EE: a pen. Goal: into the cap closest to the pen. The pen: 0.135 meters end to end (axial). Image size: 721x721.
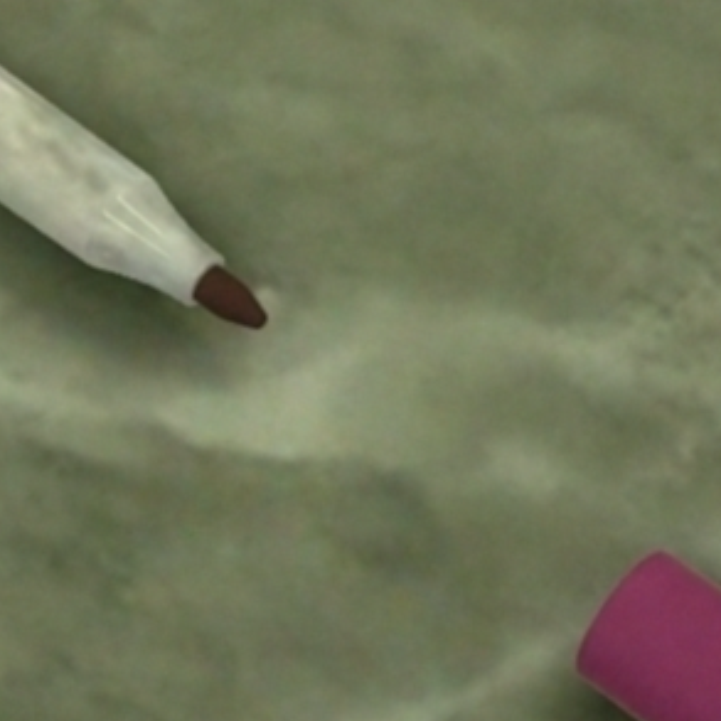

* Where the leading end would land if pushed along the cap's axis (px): (632, 585)
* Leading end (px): (264, 324)
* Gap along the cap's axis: 33.7 mm
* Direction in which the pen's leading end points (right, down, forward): [0.76, 0.54, -0.37]
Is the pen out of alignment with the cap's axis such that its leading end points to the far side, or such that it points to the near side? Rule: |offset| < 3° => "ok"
ok
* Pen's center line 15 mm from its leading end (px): (109, 213)
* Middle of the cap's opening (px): (620, 611)
